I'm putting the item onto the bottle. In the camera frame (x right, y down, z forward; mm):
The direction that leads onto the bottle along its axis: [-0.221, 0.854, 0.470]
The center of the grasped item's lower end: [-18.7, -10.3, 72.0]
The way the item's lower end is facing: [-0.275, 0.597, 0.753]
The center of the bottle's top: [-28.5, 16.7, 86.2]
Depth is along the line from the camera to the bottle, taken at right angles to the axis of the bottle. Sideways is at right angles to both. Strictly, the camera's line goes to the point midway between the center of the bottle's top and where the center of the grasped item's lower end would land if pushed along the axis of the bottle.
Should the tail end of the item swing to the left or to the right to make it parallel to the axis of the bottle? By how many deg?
0°
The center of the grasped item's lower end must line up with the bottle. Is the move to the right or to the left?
left
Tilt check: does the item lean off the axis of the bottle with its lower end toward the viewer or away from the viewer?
away
